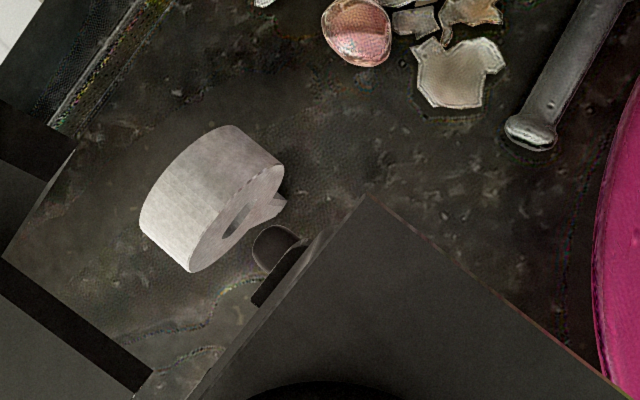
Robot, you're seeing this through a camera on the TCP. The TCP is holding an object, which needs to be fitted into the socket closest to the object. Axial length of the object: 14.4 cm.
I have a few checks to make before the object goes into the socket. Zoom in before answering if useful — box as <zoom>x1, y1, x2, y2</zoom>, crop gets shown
<zoom>200, 160, 300, 260</zoom>
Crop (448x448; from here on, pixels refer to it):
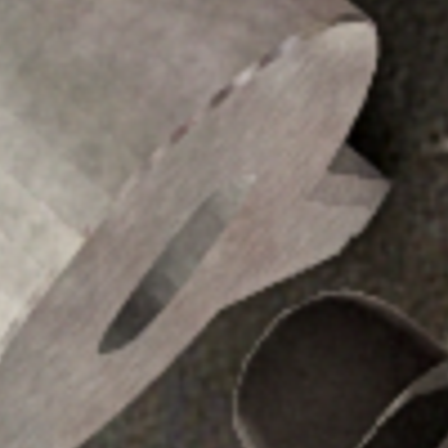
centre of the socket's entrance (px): (176, 264)
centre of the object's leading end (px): (268, 336)
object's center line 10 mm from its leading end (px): (351, 408)
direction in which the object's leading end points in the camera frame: [-0.76, -0.63, 0.14]
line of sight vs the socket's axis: 77°
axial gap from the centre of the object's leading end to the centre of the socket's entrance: 12 mm
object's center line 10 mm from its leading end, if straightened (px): (351, 407)
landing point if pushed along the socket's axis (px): (170, 253)
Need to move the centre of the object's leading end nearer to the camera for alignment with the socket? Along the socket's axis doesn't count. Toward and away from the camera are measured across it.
no
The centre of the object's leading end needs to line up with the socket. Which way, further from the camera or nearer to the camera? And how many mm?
5 mm further
